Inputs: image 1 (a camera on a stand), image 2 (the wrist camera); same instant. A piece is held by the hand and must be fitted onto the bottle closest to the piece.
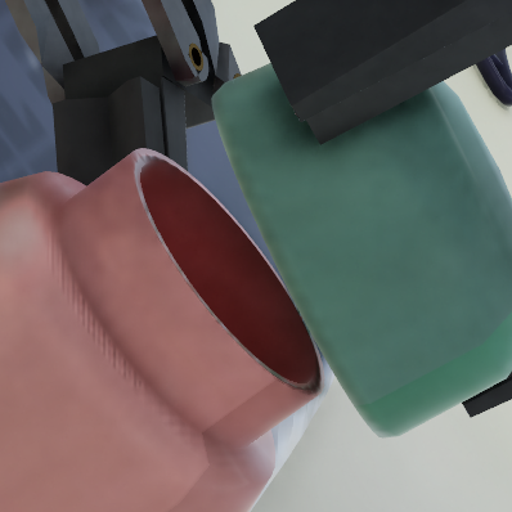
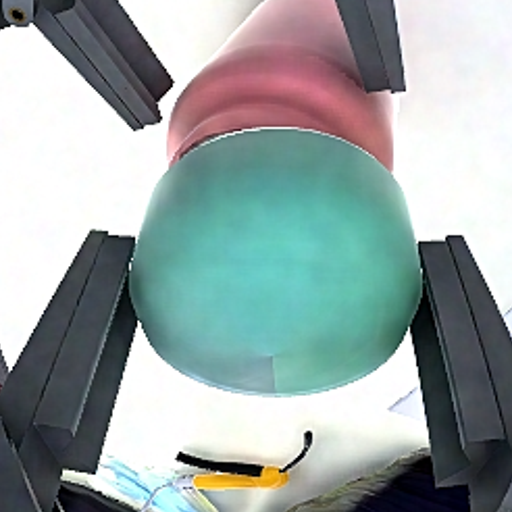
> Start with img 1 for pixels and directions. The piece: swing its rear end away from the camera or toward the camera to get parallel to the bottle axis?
Toward

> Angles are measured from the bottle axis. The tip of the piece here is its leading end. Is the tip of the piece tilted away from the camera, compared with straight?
No

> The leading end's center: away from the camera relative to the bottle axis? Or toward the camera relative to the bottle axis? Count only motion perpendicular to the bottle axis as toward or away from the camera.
Away

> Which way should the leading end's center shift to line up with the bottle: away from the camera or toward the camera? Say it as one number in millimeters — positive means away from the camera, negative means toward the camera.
-6.3

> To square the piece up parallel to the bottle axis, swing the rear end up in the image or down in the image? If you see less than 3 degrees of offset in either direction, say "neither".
Up

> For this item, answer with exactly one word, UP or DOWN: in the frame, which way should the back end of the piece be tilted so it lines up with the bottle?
UP
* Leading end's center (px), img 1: (299, 266)
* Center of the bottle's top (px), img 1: (229, 272)
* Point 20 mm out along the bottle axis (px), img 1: (315, 209)
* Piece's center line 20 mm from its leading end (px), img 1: (397, 219)
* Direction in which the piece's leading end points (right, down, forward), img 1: [-0.90, 0.44, 0.08]
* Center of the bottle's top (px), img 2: (254, 206)
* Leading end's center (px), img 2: (277, 233)
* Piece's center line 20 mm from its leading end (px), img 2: (275, 287)
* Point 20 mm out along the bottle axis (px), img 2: (234, 251)
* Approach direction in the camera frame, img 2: [0.34, -0.52, 0.78]
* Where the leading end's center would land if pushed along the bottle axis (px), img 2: (285, 211)
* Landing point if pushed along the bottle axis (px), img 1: (258, 296)
